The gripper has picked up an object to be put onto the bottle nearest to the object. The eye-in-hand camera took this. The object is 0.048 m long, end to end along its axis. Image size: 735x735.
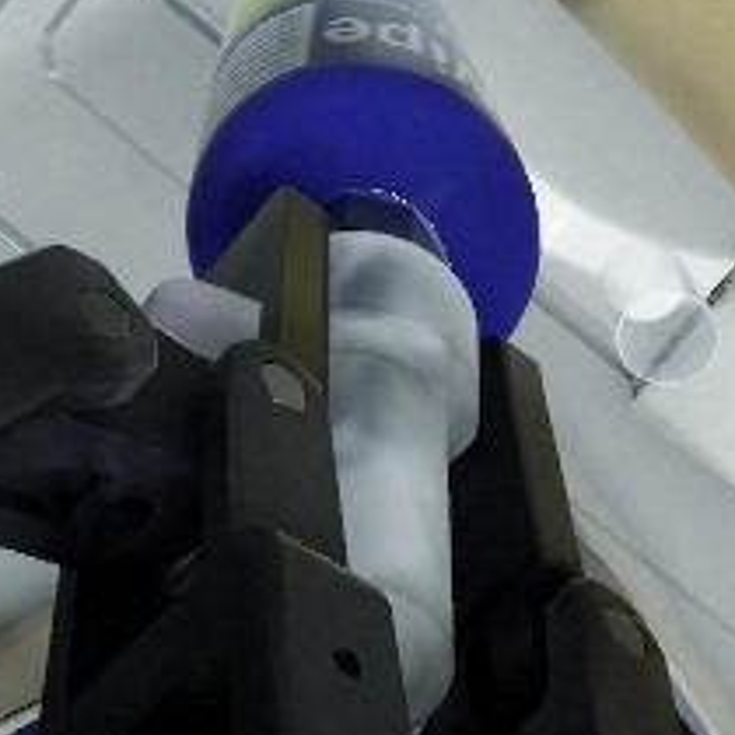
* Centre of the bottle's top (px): (360, 309)
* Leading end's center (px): (363, 324)
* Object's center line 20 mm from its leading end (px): (353, 439)
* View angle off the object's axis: 37.9 degrees
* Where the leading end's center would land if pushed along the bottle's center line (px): (364, 308)
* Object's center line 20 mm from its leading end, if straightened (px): (359, 407)
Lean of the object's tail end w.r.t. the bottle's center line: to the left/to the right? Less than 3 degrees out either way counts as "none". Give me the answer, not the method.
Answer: none
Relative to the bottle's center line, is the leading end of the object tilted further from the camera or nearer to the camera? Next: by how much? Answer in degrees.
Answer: 12.0 degrees nearer
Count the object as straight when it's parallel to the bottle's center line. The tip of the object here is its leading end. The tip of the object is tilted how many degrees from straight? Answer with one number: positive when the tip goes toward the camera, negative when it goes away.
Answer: +12.0°
